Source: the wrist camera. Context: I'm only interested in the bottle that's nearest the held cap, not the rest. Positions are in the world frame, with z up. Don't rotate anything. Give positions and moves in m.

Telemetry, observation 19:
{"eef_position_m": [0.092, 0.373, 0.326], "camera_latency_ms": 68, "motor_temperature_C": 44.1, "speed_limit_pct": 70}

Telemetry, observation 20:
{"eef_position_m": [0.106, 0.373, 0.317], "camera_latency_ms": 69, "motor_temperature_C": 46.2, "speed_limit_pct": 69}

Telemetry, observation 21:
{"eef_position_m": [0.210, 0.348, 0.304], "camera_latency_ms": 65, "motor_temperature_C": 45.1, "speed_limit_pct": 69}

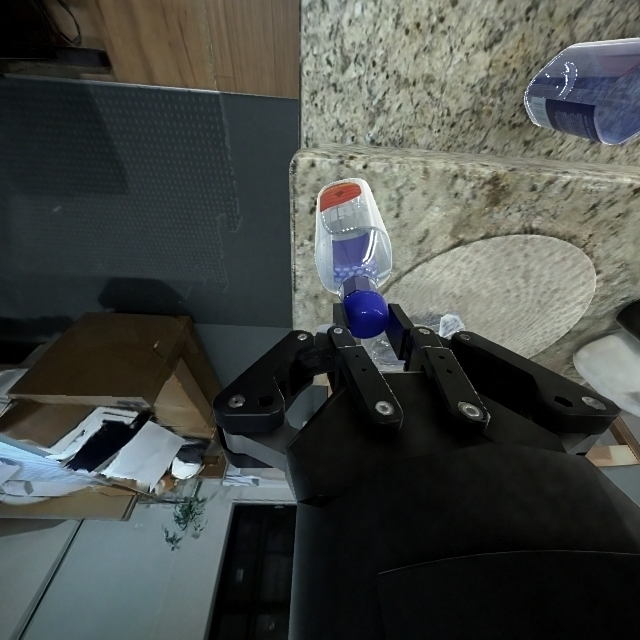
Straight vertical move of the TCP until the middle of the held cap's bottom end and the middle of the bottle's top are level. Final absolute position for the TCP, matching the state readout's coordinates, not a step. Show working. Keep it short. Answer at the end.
Now at [0.210, 0.348, 0.304]
Move by [0.000, 0.000, -0.003]
x: 0.210 + 0.000 = 0.210
y: 0.348 + 0.000 = 0.348
z: 0.304 - 0.003 = 0.301
=> [0.210, 0.348, 0.301]
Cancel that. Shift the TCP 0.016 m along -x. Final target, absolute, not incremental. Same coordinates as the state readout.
[0.194, 0.348, 0.304]
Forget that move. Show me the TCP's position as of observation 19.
[0.092, 0.373, 0.326]
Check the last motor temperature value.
45.1 C
